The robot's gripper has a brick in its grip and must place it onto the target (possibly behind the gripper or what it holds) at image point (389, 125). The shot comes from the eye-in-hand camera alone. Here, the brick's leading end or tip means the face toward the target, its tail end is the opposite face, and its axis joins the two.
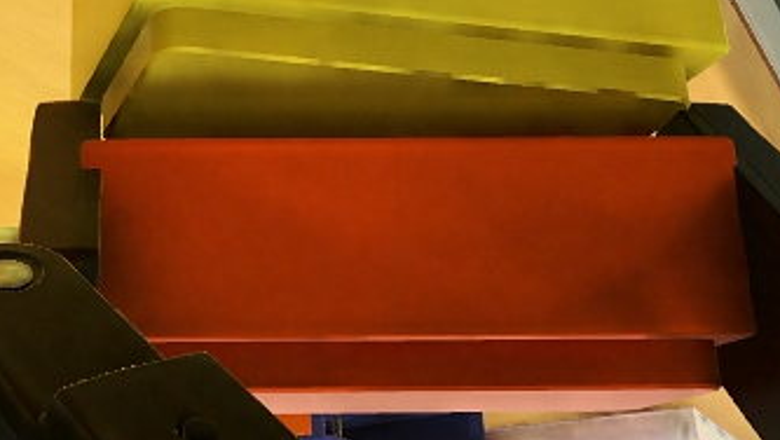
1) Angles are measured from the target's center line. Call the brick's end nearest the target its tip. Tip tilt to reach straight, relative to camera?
7° away from the camera.
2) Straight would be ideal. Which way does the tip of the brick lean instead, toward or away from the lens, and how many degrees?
Toward the lens, 7°
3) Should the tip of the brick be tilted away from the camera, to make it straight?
Yes
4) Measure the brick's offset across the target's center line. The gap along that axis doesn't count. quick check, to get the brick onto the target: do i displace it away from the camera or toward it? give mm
toward the camera, 1.8 mm
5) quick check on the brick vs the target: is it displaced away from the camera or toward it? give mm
away from the camera, 1.8 mm
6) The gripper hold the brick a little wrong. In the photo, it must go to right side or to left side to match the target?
Right side
